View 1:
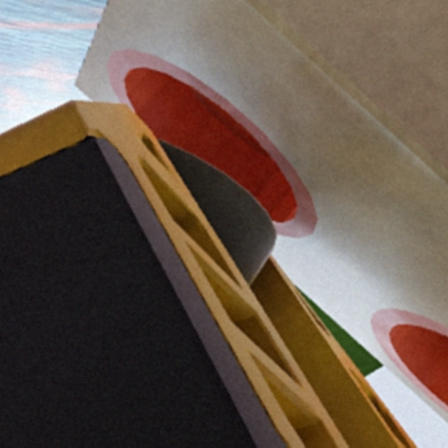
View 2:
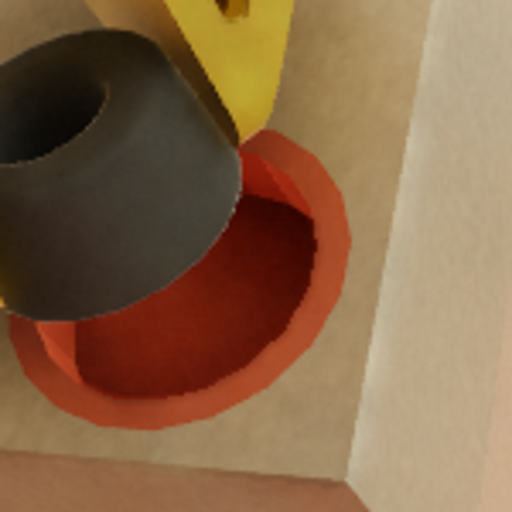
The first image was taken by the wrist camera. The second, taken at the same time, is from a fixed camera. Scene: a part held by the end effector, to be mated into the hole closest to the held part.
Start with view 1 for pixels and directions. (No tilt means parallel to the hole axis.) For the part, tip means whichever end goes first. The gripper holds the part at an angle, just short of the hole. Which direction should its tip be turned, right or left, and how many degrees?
Right, 12 degrees
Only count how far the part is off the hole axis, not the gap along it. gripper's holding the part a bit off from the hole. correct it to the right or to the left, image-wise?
to the left
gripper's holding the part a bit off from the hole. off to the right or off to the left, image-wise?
to the right
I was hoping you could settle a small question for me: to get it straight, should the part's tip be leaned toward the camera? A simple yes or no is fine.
Yes
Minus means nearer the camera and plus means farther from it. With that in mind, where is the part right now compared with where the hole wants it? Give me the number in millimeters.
-2.8 mm
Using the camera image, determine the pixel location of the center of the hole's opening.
[207, 147]
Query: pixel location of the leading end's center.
[181, 187]
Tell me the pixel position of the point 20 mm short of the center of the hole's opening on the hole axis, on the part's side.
[100, 269]
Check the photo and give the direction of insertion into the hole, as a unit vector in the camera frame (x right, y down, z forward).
[0.65, -0.72, 0.25]
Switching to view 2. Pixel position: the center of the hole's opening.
[167, 267]
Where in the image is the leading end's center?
[109, 222]
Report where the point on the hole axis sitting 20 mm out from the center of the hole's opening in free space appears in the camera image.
[68, 143]
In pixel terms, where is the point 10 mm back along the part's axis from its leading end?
[59, 143]
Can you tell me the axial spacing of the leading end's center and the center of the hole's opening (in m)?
0.0067
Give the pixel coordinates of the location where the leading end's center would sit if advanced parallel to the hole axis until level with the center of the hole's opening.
[140, 261]
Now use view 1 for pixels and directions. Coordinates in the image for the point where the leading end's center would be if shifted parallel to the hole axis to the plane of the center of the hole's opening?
[217, 146]
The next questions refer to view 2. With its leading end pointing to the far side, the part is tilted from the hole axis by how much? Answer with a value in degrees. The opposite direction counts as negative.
-11
